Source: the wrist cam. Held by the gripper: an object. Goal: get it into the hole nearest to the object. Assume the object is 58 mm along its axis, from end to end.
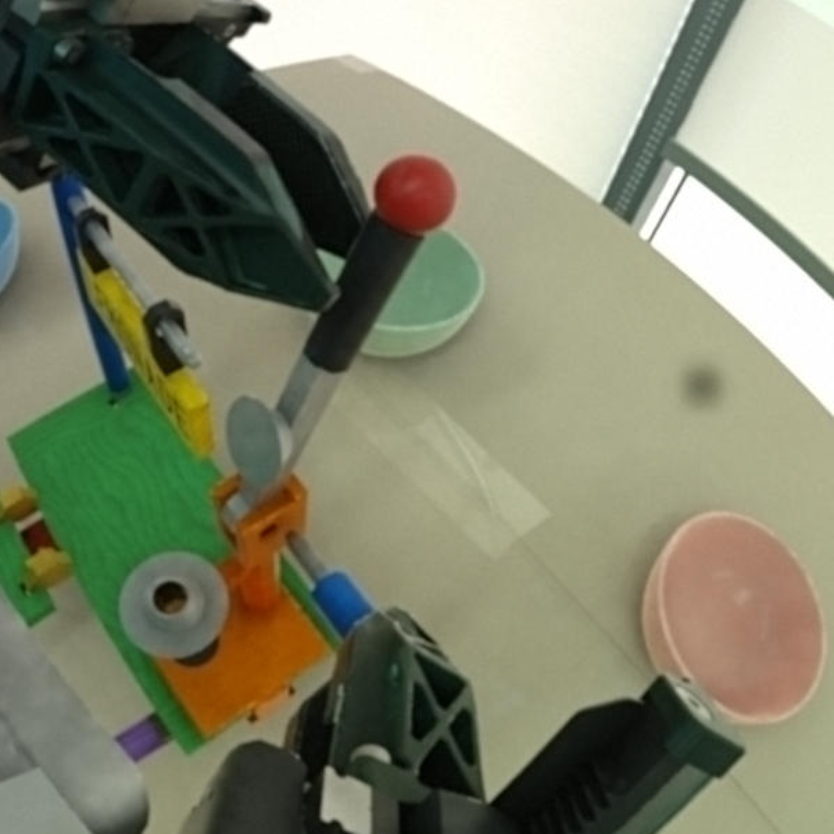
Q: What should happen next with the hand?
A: Swing the object's tail end 21° to the far side, pivoting on its leading end. Shift the object 4.5 mm left and 5.7 mm to the near side. Then push it straight in.
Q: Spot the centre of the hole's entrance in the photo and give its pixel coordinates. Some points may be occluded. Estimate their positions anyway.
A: (268, 531)
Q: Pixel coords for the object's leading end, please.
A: (289, 534)
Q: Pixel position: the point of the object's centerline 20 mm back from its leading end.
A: (322, 577)
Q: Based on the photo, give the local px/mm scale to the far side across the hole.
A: 1.2
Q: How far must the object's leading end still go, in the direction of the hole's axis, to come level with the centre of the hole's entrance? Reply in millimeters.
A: 2.7 mm
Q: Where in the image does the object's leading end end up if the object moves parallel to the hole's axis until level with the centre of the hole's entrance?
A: (284, 527)
